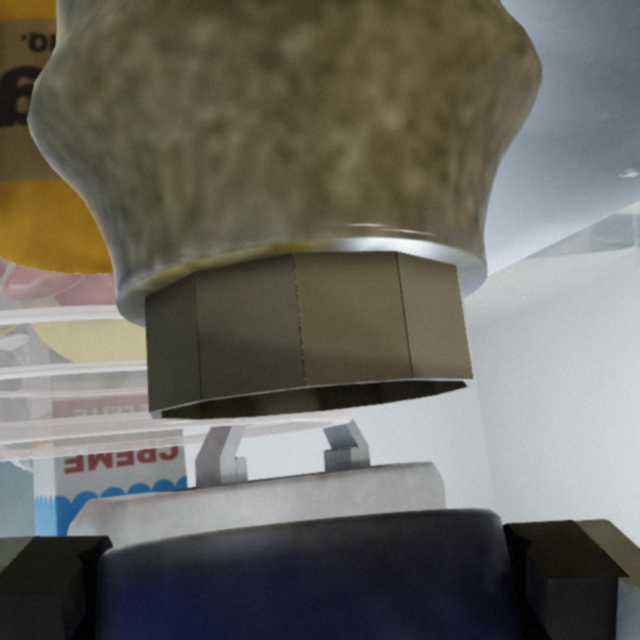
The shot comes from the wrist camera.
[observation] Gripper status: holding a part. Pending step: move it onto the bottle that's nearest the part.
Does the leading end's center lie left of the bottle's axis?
Yes
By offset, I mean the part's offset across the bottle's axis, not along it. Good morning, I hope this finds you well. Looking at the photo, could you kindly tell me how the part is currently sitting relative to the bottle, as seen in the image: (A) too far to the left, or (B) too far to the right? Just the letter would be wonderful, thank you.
A
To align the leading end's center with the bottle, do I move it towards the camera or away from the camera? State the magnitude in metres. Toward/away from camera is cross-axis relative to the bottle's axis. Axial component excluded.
0.0005 m away
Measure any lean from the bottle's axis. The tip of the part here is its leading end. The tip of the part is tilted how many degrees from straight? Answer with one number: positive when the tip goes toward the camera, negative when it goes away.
-10°
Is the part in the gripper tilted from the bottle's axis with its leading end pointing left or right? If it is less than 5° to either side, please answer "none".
none
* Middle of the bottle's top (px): [315, 402]
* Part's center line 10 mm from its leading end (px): [309, 607]
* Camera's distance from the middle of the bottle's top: 9.3 cm
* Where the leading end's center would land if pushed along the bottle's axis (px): [291, 404]
